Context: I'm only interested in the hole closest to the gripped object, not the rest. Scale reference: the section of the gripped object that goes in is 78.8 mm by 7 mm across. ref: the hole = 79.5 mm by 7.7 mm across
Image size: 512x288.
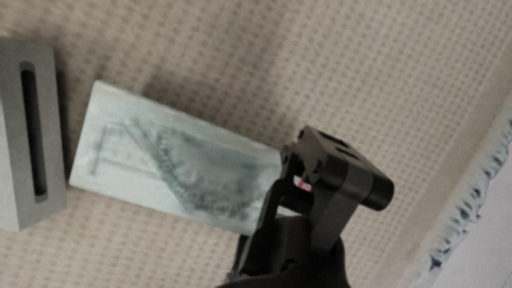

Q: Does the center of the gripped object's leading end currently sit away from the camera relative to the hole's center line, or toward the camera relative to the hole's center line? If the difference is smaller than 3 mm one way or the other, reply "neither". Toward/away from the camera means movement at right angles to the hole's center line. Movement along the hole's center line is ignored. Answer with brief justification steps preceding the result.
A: Leading end at [82, 134], hole at [34, 136]
Gap along the axis ≈ 19.7 mm
Pushed straight in, it lands at [56, 131]
Its miss has a component of 20.8 px away from the camera
Scale that way ≈ 1.54 px/mm
Offset = 20.8 / 1.54 = 13.5 mm
Answer: Away
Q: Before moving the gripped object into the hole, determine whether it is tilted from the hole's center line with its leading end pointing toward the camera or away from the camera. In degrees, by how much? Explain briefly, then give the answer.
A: If it were straight, the gripped object would be seen about 45° from end-on
It's seen about 68° from end-on
Its tail end leans 68 - 45 = 23° away from the camera, so its leading end points toward the camera
Answer: Toward, 23°
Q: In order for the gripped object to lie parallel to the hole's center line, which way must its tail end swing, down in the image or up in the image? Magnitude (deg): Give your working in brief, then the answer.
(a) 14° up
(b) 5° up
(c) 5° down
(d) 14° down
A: Leading end at [82, 134]
50 mm back along its center line: [156, 159]
If it were straight, that would be at [150, 141]
The difference has a component of 17.7 px down in the image
At about 1.49 px/mm, that's 17.7 / 1.49 = 11.9 mm
Its tail end leans asin(11.9 / 50) = 14° that way, so its leading end points up in the image
Answer: a
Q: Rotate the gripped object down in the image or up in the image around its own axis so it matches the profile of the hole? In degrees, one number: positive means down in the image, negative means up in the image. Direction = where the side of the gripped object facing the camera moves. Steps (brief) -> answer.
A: Across its leading end, its midline runs from [69, 182] to [96, 79]
Matched to the hole, that would run from [67, 184] to [98, 78]
So it's rolled about 4° down in the image
Answer: -4
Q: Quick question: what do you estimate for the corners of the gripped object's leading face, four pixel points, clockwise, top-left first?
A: [93, 79], [98, 78], [72, 180], [66, 184]
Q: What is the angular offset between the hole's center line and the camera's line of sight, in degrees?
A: 39°
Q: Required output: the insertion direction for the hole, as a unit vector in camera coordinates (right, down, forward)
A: [-0.98, -0.11, 0.15]
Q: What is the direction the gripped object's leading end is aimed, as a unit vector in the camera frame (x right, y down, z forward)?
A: [-0.91, -0.36, -0.22]
